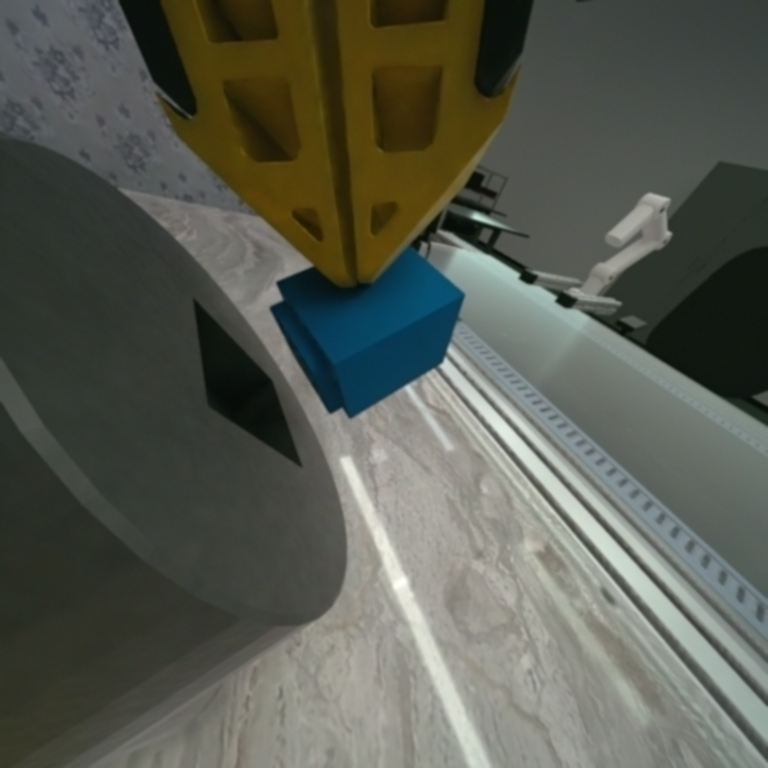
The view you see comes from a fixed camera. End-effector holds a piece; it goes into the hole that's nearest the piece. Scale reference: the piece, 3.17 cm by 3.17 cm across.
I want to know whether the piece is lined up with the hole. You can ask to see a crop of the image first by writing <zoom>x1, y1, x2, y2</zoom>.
<zoom>110, 130, 550, 570</zoom>
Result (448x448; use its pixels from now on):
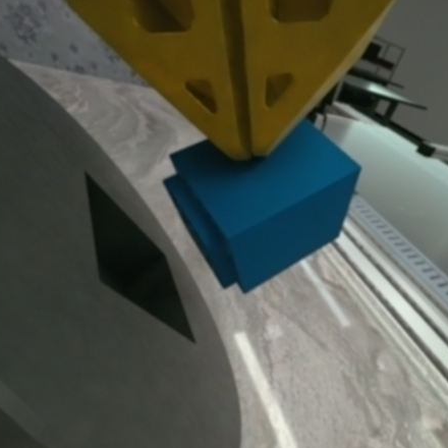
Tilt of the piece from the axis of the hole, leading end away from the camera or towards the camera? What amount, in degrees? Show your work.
If it were straight, the piece would be seen about 84° from end-on
It's seen about 93° from end-on
Its tail end leans 93 - 84 = 9° away from the camera, so its leading end points towards the camera
Answer: towards, 9°
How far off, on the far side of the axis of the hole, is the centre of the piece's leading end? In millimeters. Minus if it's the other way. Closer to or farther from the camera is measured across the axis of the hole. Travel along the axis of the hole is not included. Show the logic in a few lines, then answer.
Leading end at [194, 238], hole at [144, 263]
Gap along the axis ≈ 13.5 mm
Pushed straight in, it lands at [150, 262]
Its miss has a component of 5.5 px away from the camera
Scale that way ≈ 1.1 px/mm
Offset = 5.5 / 1.1 = 5.0 mm
Answer: 5.0
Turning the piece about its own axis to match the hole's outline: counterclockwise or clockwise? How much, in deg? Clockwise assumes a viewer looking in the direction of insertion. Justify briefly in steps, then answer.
Across its leading end, its midline runs from [175, 208] to [216, 274]
Matched to the hole, that would run from [178, 213] to [214, 270]
So it's rolled about 9° counterclockwise
Answer: clockwise, 9°
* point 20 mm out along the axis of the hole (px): [213, 225]
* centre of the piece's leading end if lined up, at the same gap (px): [191, 237]
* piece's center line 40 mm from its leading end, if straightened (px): [316, 173]
